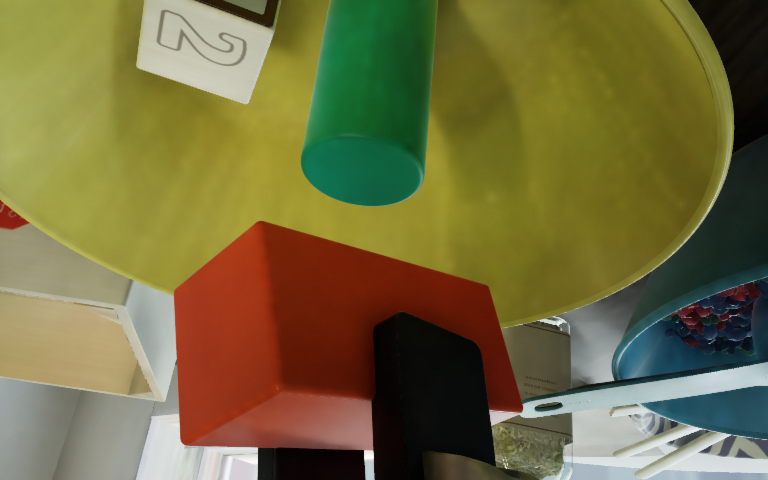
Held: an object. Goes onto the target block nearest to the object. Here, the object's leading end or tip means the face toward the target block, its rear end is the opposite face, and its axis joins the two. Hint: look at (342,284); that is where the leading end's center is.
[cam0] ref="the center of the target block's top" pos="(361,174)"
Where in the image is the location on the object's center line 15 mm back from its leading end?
(354,354)
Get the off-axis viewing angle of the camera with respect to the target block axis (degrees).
55.8
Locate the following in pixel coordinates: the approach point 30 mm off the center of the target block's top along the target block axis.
(343,294)
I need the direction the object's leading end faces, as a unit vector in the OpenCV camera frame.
[-0.17, -0.86, 0.48]
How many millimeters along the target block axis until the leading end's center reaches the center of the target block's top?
29.4 mm
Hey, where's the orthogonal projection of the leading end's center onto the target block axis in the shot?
(344,291)
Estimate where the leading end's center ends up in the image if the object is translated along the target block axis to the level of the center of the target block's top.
(360,165)
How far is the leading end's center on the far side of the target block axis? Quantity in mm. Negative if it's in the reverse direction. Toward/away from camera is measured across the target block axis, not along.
-3.6
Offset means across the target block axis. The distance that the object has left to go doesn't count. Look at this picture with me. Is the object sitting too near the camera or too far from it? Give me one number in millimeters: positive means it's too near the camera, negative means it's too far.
+3.6 mm
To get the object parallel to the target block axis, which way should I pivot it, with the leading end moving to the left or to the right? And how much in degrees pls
16.0 deg right
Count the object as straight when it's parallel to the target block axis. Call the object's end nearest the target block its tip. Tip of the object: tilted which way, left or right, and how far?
16.0° to the left
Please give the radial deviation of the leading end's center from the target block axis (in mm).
3.6
